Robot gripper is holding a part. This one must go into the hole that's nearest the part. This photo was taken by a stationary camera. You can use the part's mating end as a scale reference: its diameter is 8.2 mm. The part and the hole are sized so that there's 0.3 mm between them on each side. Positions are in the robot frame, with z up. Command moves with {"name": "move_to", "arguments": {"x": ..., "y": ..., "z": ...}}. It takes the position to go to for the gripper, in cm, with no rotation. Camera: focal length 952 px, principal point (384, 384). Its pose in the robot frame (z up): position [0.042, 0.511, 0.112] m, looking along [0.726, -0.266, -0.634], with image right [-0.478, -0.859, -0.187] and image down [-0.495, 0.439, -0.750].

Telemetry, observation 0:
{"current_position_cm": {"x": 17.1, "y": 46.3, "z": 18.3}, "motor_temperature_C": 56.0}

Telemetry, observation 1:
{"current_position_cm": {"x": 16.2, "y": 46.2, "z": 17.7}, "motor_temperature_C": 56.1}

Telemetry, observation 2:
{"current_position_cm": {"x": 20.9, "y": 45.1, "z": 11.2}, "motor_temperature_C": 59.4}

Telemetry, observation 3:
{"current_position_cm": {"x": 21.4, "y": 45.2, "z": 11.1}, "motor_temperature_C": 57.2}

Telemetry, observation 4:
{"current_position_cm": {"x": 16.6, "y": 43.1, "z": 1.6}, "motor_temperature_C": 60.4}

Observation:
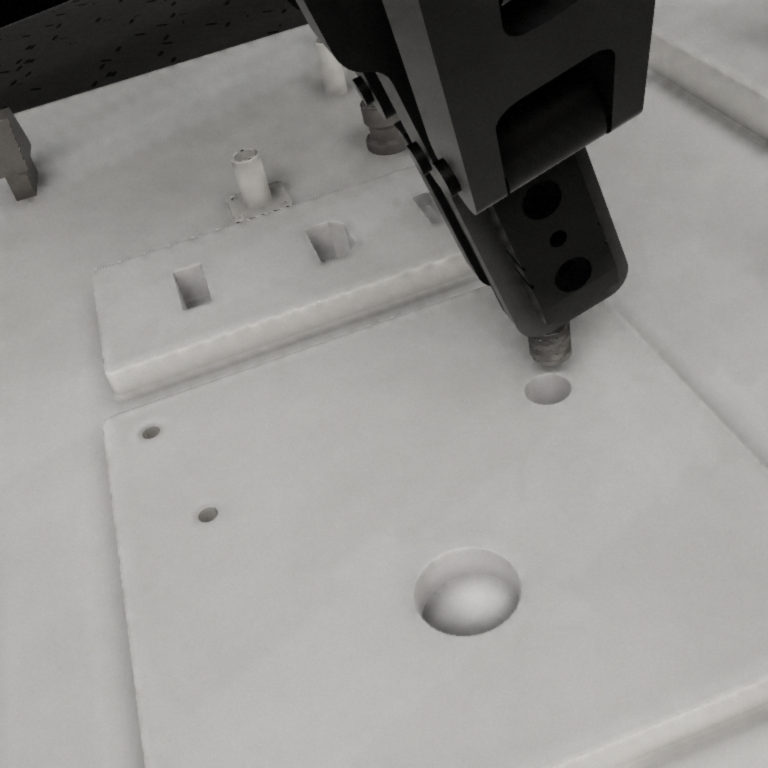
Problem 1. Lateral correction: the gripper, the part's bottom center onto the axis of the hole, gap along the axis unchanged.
{"name": "move_to", "arguments": {"x": 16.2, "y": 43.5, "z": 1.6}}
